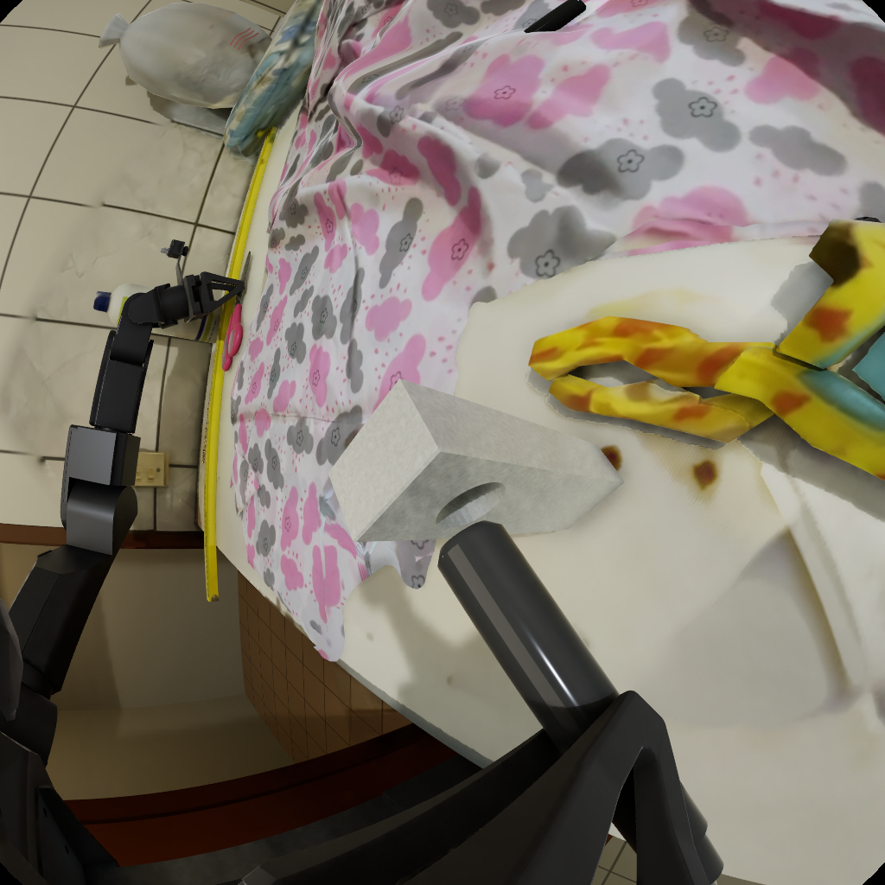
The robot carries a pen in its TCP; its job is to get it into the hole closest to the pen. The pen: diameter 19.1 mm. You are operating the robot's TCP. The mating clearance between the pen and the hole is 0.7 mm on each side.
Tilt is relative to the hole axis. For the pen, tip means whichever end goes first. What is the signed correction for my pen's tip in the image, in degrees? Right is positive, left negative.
5°
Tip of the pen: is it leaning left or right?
Left.
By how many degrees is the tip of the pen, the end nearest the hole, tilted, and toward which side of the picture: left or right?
5° to the left
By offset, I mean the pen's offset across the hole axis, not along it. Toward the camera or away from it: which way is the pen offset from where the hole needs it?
Toward
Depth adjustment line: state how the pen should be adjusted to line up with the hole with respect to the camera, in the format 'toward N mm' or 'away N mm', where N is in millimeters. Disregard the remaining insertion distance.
away 3 mm
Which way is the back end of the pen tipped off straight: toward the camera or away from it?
The back end is tipped away from the camera.
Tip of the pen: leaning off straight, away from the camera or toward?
Toward
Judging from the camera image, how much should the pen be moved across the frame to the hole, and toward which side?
5 mm toward the right
